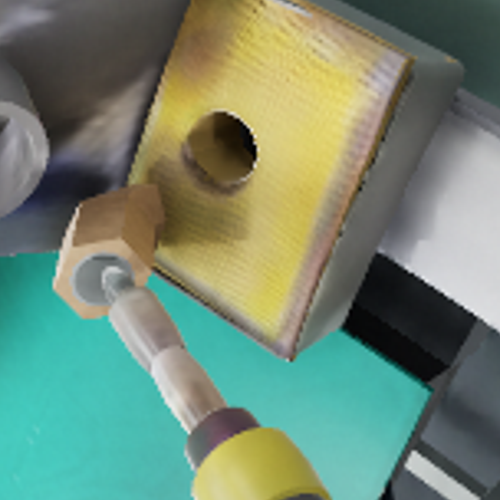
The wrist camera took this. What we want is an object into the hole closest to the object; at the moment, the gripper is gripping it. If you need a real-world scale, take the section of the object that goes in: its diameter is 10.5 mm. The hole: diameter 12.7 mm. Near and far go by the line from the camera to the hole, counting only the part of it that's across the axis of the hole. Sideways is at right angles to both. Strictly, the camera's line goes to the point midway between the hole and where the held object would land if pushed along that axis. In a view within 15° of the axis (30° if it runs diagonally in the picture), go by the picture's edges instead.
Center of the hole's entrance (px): (102, 279)
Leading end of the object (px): (108, 270)
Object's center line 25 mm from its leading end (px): (148, 330)
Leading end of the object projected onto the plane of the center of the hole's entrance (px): (108, 267)
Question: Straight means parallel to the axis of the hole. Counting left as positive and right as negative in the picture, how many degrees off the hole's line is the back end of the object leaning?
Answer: -22°
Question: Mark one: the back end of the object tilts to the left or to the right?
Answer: right
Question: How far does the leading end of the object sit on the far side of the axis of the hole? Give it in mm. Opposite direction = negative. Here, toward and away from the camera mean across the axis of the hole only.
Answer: -3
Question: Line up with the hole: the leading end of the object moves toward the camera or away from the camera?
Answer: Away
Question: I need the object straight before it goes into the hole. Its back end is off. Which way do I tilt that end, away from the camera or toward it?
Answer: Toward the camera.
